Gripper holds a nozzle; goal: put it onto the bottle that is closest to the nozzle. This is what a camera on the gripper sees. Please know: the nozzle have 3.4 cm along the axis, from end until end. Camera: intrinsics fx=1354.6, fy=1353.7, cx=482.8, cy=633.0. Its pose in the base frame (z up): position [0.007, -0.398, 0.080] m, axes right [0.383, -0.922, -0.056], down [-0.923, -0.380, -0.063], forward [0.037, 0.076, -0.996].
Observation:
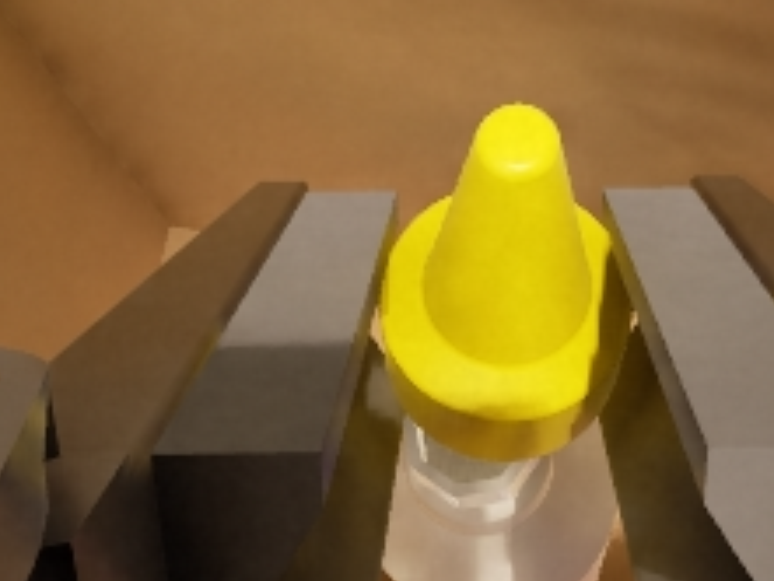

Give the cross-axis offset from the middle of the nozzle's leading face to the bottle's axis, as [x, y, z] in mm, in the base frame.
[-1.5, 4.6, 0.0]

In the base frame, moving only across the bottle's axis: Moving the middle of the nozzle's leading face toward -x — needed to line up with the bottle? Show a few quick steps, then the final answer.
Move to the right ≈ -4.8 mm, along [0.38, -0.92, 0.00]
Move toward the bottom of the picture ≈ -0.3 mm, along [-0.92, -0.38, 0.00]
x: -4.8 × 0.38 + -0.3 × -0.92 = -1.5 mm
=> yes

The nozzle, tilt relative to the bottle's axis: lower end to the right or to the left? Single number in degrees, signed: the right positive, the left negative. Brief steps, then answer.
Lower end at [502, 354]
30 mm back along its center line: [515, 171]
If it were straight, that would be at [483, 228]
The difference has a component of 32.5 px to the right
At about 15.56 px/mm, that's 32.5 / 15.56 = 2.1 mm
Its top leans asin(2.1 / 30) = 4° that way, so its lower end points to the left
=> -4

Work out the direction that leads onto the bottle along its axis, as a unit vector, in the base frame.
[0.00, 0.00, -1.00]

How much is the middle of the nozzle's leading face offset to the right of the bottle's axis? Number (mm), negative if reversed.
+4.8

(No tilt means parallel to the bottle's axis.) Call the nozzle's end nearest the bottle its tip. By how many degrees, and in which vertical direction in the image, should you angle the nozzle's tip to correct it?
7° up

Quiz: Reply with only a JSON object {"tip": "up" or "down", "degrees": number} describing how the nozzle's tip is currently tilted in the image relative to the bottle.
{"tip": "down", "degrees": 7}

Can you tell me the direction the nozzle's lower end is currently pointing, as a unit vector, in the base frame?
[-0.15, 0.02, -0.99]

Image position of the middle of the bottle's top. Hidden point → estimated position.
[470, 429]

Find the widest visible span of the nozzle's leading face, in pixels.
232 px

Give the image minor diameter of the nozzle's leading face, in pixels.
217 px

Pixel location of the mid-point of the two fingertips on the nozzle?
[500, 307]

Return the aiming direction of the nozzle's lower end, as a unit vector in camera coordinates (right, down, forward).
[-0.01, 0.19, 0.98]
